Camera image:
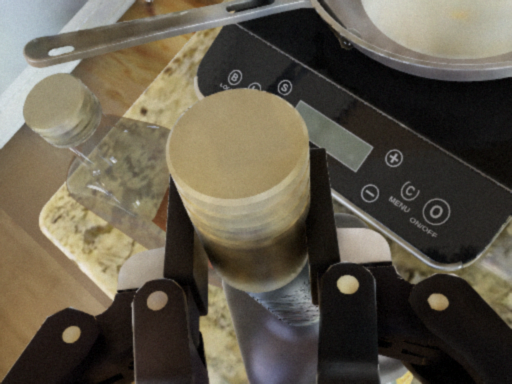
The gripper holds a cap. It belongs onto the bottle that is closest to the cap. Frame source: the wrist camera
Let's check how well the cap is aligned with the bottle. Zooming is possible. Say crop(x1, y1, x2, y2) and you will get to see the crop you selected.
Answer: crop(130, 144, 370, 384)
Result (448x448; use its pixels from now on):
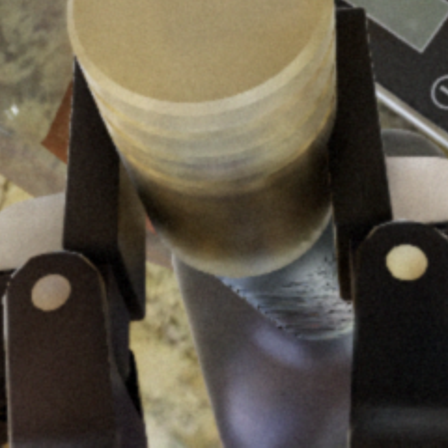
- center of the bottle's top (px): (260, 204)
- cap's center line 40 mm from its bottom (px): (209, 46)
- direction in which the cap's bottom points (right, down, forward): [0.10, 0.52, 0.85]
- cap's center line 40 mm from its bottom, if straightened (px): (159, 90)
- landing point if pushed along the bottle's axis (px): (264, 216)
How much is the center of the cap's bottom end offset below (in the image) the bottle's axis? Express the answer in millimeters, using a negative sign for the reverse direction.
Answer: 2.1
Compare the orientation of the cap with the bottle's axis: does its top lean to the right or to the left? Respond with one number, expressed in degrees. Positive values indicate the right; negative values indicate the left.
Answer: 8.6
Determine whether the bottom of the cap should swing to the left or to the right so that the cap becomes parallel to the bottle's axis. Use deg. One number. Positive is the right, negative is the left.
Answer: 8.6
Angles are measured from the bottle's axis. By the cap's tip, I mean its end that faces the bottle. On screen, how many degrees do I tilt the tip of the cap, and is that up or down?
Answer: 8.0°, up
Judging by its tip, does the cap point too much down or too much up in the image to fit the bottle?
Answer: down
